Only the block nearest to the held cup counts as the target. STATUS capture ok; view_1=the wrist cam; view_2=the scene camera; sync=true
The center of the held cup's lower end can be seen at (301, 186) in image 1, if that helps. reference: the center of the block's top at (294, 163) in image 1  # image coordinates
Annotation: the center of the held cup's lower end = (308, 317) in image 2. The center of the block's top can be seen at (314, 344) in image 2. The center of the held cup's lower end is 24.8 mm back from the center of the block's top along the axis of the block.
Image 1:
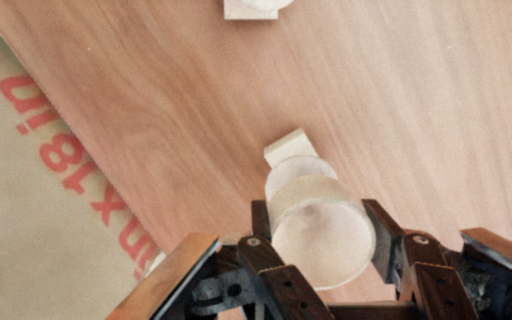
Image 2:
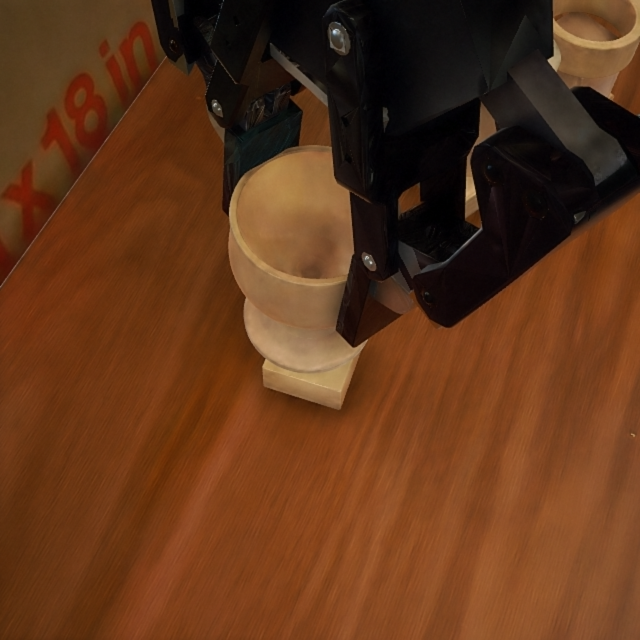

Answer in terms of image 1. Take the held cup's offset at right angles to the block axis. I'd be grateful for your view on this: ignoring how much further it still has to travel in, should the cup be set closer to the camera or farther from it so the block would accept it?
closer
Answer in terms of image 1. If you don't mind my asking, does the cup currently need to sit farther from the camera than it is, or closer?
closer
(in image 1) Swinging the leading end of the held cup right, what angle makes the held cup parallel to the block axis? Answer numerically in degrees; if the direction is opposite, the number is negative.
+1
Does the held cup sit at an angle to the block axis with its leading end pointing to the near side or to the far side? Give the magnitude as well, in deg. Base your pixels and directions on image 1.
0°
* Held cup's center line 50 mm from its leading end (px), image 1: (318, 237)
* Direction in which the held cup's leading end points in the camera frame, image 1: [-0.03, -0.37, 0.93]
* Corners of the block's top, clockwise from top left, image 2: (289, 298), (367, 322), (342, 392), (260, 367)
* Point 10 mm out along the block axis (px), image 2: (315, 330)
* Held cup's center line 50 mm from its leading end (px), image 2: (314, 227)
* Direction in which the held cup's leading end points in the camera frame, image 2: [-0.05, 0.49, 0.87]
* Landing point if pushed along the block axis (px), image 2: (307, 353)
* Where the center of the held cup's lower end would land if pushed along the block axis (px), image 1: (296, 169)
